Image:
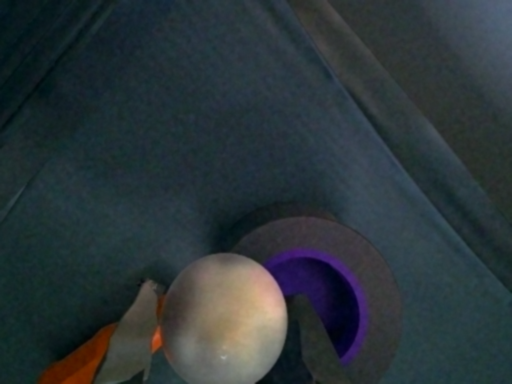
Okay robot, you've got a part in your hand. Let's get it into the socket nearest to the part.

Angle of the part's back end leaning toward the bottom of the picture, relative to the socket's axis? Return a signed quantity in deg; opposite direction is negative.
1
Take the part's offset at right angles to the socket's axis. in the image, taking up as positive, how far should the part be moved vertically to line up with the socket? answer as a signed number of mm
-3 mm
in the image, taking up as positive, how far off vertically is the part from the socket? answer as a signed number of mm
+3 mm
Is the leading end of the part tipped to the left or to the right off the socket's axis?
left
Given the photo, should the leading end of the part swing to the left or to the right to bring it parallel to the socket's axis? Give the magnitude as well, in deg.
4° right
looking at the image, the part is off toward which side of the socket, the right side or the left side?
the left side
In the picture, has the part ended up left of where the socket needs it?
Yes
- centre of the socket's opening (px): [304, 313]
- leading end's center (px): [225, 315]
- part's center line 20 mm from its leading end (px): [221, 333]
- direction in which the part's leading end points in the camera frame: [-0.03, 0.08, 1.00]
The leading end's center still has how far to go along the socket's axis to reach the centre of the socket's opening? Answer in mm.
Hard to tell from nearly end-on: roughly 8 to 24 mm. A look from the side would settle it.
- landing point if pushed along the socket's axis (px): [231, 304]
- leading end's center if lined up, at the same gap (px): [309, 326]
